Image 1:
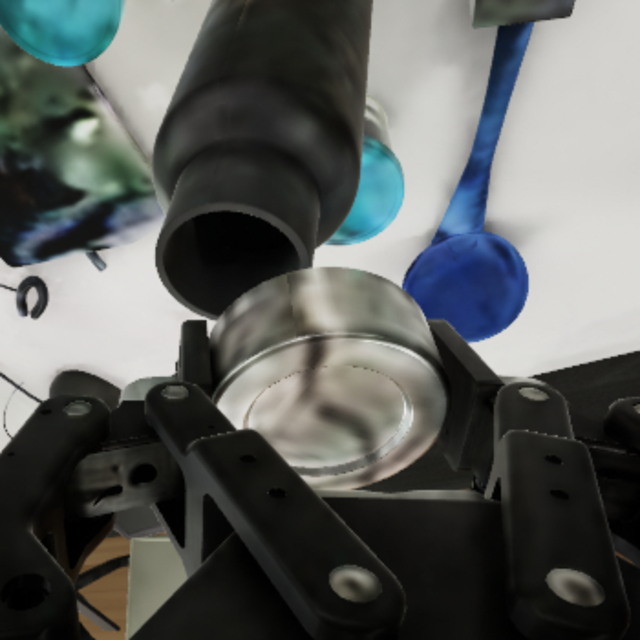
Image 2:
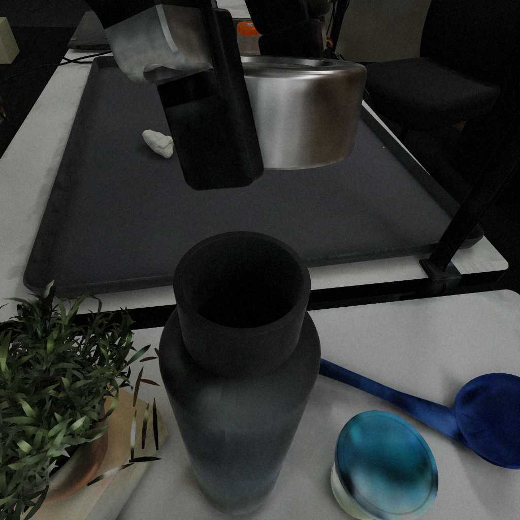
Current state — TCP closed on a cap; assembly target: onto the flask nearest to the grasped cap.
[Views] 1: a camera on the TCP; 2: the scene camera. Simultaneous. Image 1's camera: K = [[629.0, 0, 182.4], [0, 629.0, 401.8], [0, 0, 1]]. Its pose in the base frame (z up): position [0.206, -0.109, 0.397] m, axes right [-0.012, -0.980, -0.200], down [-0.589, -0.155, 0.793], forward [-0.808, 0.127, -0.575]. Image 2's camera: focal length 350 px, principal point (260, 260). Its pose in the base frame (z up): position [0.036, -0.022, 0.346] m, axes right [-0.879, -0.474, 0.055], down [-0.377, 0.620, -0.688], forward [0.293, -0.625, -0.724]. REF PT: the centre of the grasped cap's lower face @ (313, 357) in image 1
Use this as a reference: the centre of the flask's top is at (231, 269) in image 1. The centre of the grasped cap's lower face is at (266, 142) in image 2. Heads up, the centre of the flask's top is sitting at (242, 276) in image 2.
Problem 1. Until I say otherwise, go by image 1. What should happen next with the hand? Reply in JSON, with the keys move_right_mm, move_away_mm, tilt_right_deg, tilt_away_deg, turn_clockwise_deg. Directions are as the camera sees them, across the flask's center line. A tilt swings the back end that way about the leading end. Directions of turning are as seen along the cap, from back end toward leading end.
{"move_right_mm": -26.5, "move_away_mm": 7.9, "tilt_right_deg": -11, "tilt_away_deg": 8, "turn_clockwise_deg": 0}
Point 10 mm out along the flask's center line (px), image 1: (225, 292)
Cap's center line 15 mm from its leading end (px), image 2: (268, 92)
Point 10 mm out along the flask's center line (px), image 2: (243, 256)
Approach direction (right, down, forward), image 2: [-0.05, 0.69, 0.72]
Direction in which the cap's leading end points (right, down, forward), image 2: [-0.03, 0.83, 0.55]
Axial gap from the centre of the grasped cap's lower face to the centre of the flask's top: 36.6 mm
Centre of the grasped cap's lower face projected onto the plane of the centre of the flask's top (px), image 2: (260, 226)
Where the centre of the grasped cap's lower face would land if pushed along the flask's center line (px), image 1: (323, 262)
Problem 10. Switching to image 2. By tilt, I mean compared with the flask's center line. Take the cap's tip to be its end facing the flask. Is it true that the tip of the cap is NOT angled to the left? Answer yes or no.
yes
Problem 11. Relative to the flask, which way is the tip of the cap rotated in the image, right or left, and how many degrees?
Right, 2 degrees
